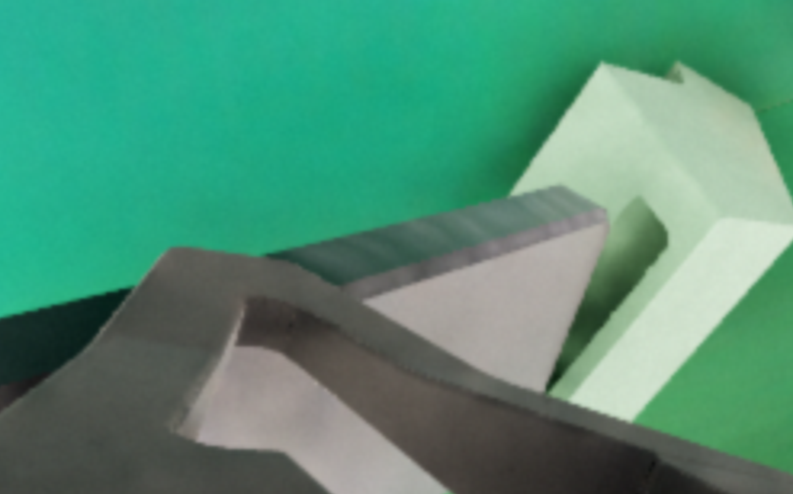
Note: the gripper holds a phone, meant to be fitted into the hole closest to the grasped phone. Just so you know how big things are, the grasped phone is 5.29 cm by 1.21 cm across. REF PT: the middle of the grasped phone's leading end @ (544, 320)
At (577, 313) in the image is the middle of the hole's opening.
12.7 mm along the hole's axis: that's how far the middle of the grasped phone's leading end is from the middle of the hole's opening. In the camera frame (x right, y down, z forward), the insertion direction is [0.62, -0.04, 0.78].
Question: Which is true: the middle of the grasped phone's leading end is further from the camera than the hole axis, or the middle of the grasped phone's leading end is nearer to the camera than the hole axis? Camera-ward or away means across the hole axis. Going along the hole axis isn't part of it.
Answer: Nearer

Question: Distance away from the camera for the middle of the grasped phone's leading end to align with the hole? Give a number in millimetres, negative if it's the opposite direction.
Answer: 3.3

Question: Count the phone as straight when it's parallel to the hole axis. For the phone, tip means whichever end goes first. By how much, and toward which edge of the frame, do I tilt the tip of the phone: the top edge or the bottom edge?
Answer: 13° toward the bottom edge

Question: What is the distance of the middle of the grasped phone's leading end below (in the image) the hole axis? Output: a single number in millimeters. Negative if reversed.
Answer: 1.4

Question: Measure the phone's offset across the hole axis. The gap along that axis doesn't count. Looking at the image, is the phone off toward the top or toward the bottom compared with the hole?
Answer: It's off toward the bottom of the image.

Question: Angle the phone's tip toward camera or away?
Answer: toward

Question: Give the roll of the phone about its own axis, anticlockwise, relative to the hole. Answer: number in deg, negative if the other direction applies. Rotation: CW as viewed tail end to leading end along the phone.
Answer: 16

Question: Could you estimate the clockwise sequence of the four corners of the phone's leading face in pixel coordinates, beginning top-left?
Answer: (565, 185), (618, 215), (524, 444), (477, 414)

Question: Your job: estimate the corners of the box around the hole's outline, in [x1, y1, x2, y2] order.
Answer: [492, 190, 674, 425]

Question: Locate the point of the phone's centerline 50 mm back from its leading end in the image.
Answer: (381, 393)

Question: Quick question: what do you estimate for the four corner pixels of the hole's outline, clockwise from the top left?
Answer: (637, 190), (674, 239), (522, 425), (492, 378)

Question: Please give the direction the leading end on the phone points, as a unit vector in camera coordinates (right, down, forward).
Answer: [0.40, -0.26, 0.88]

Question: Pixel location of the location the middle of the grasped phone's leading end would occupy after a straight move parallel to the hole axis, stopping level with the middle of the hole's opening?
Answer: (589, 320)

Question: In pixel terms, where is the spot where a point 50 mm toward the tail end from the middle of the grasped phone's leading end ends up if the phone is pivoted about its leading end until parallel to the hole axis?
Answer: (316, 318)

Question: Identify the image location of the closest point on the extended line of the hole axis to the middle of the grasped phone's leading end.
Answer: (531, 313)

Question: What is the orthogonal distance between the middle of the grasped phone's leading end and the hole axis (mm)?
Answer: 3.6 mm
